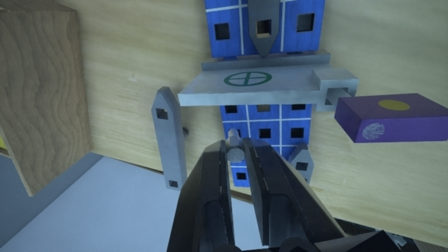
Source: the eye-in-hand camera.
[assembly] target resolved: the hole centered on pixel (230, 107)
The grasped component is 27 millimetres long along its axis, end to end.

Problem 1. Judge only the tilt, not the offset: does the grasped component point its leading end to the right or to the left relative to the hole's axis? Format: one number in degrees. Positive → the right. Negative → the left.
-10.5
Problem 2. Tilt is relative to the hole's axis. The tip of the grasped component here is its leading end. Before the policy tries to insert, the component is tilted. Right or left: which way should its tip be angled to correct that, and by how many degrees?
Right, 10.5 degrees
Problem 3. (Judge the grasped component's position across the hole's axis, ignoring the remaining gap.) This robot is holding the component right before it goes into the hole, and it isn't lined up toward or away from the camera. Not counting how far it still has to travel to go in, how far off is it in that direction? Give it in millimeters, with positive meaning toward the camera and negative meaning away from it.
-8 mm
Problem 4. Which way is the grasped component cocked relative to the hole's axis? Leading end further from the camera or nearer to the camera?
Further
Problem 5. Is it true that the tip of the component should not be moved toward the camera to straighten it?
No
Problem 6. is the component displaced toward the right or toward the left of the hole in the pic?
toward the right
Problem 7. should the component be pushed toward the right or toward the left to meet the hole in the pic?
toward the left
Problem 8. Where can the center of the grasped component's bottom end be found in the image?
(233, 130)
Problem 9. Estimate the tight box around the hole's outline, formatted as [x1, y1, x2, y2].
[224, 102, 237, 113]
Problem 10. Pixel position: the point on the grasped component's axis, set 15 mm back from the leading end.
(234, 143)
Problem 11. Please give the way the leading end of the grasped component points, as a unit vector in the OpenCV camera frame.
[-0.01, -0.46, 0.89]
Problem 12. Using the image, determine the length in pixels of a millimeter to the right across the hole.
1.4
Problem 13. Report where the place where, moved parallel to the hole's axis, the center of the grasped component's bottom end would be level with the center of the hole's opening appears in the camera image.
(236, 119)
